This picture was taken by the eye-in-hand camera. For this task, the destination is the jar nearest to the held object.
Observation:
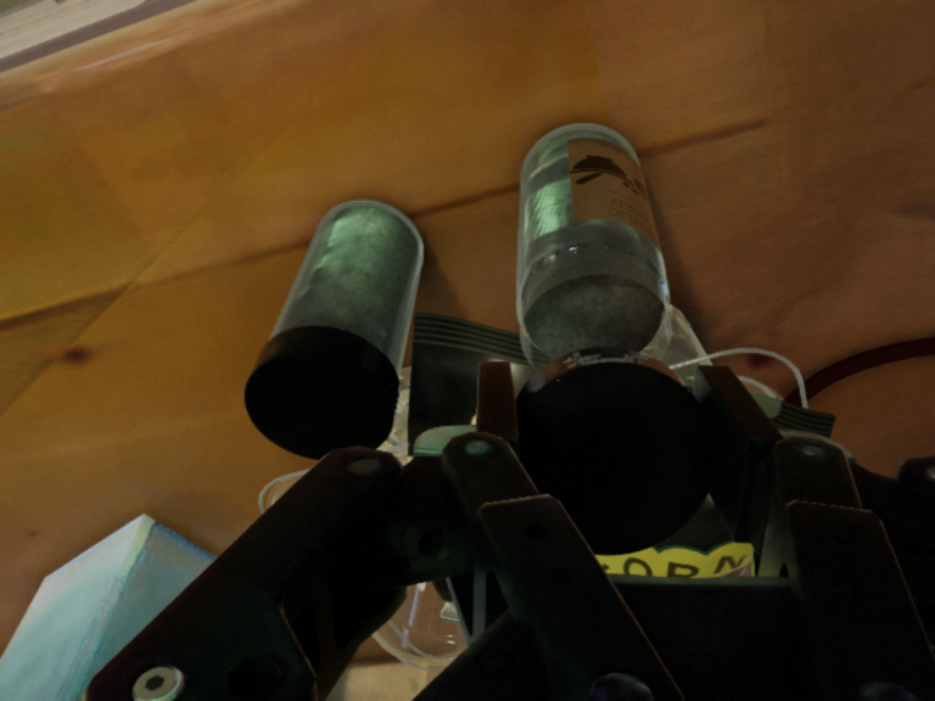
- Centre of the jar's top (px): (593, 317)
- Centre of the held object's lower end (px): (602, 440)
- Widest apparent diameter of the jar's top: 137 px
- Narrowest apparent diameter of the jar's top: 107 px
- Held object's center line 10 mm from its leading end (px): (608, 458)
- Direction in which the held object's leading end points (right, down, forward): [0.05, -0.27, 0.96]
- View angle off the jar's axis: 38°
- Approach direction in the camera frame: [0.07, -0.64, 0.76]
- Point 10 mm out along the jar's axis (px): (595, 340)
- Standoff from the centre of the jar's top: 43.9 mm
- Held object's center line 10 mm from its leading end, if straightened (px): (606, 474)
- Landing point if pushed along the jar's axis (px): (591, 322)
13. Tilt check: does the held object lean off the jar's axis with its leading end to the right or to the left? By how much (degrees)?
Left, 5°
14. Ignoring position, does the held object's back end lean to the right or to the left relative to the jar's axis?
Right
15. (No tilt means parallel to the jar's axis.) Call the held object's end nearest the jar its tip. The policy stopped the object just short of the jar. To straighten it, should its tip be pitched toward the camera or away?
Its tip should be pitched toward the camera.
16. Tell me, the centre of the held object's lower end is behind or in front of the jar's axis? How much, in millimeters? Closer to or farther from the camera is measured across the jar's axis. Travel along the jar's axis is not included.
Behind, 1.6 mm
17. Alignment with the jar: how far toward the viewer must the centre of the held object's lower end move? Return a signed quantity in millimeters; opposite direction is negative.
1.6
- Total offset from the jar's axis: 1.6 mm
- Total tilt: 25°
